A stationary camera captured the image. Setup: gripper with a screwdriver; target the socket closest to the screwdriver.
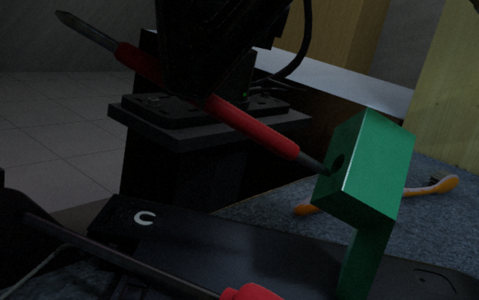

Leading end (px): (329, 174)
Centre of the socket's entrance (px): (337, 163)
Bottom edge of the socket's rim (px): (331, 173)
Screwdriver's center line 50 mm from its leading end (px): (214, 106)
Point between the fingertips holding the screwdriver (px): (183, 86)
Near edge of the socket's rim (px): (341, 165)
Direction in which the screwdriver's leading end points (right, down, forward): [0.82, 0.46, 0.35]
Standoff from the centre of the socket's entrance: 1.1 mm
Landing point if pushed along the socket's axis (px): (332, 176)
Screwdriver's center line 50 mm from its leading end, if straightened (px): (209, 106)
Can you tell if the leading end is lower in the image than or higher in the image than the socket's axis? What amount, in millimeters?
Lower, 4.8 mm
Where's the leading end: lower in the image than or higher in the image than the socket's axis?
Lower
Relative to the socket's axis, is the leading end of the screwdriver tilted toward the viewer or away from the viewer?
Away
